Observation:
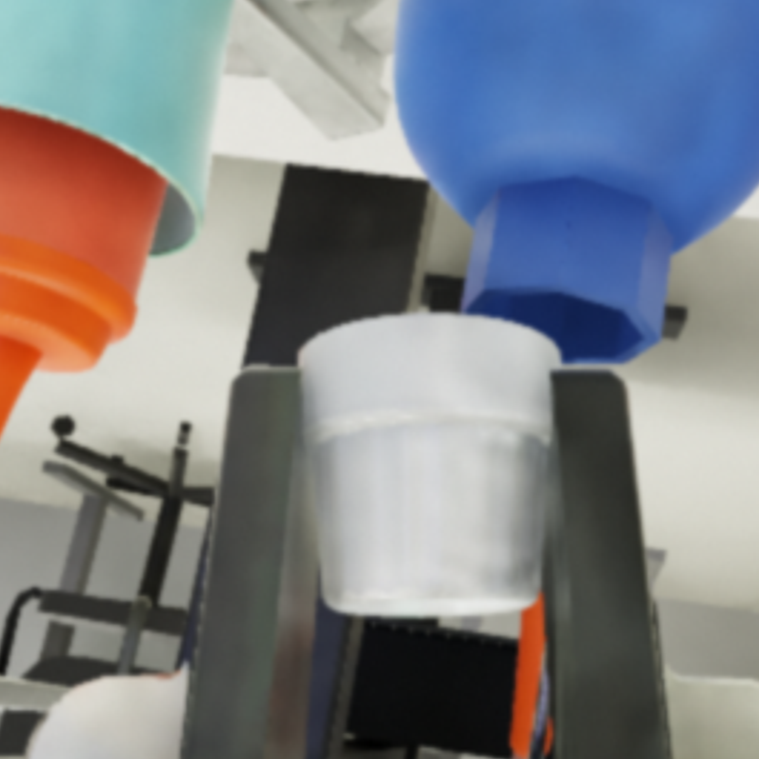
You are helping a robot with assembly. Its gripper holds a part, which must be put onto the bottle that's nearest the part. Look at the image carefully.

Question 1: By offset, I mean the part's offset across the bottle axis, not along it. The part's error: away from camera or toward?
Toward the camera.
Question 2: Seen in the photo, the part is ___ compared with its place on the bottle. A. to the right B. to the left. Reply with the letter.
B
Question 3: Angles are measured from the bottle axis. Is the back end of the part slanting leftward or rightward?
It slants rightward.
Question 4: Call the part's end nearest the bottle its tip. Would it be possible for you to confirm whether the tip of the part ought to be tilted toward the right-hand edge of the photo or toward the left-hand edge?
It ought to be tilted toward the right-hand edge.
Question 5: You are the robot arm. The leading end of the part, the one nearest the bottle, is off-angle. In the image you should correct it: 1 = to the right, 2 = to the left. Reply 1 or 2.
1
